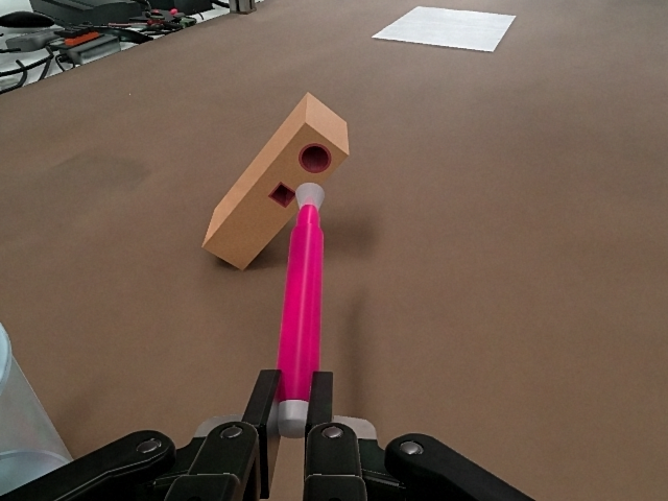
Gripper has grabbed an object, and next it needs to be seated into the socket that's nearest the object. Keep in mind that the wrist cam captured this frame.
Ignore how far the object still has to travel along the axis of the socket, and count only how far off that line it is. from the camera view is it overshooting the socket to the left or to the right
to the left

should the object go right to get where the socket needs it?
yes

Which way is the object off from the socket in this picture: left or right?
left

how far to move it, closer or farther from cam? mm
farther, 2.4 mm

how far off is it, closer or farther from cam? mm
closer, 2.4 mm

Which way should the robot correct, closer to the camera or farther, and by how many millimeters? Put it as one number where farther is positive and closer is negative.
+2.4 mm

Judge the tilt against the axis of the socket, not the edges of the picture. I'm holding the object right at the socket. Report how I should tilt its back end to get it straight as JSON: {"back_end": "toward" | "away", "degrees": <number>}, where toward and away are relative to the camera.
{"back_end": "toward", "degrees": 4}
